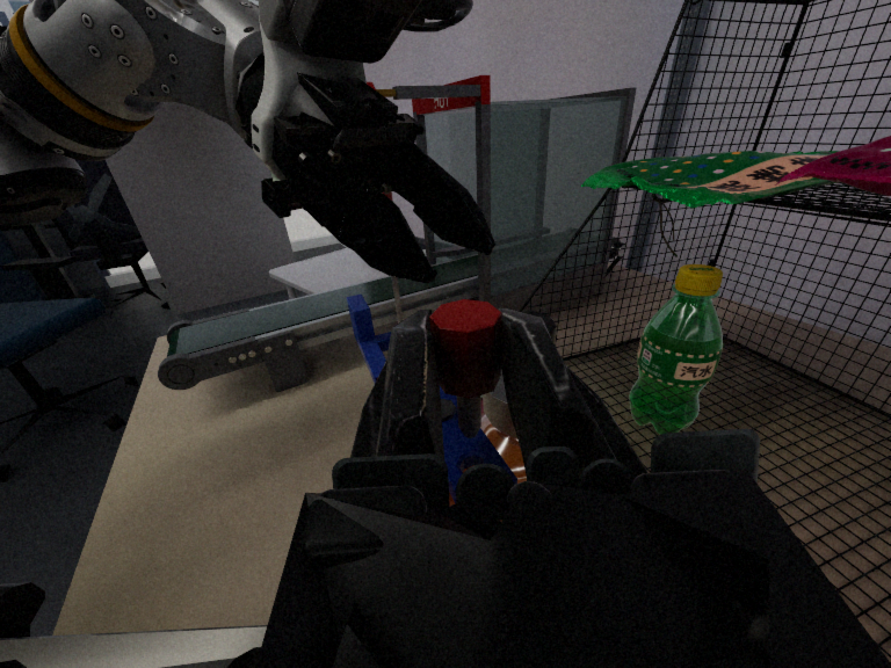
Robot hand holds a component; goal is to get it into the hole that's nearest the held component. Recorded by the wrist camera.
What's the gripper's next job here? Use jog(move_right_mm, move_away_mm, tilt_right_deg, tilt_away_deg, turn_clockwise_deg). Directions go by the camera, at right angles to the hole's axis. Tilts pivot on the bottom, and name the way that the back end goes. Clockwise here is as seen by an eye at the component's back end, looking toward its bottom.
jog(0.9, -7.5, 0, 1, 0)

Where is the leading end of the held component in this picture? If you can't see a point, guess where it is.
(470, 433)

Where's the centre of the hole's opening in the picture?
(474, 464)

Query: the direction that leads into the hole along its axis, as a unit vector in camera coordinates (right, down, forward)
[0.06, 0.87, 0.49]

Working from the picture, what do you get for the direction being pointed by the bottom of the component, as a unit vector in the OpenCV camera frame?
[0.06, 0.86, 0.50]

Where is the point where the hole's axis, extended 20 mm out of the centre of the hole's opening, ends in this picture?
(472, 414)

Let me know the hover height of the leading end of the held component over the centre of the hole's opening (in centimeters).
0.51 cm

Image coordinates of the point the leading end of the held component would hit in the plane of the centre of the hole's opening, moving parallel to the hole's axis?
(470, 445)
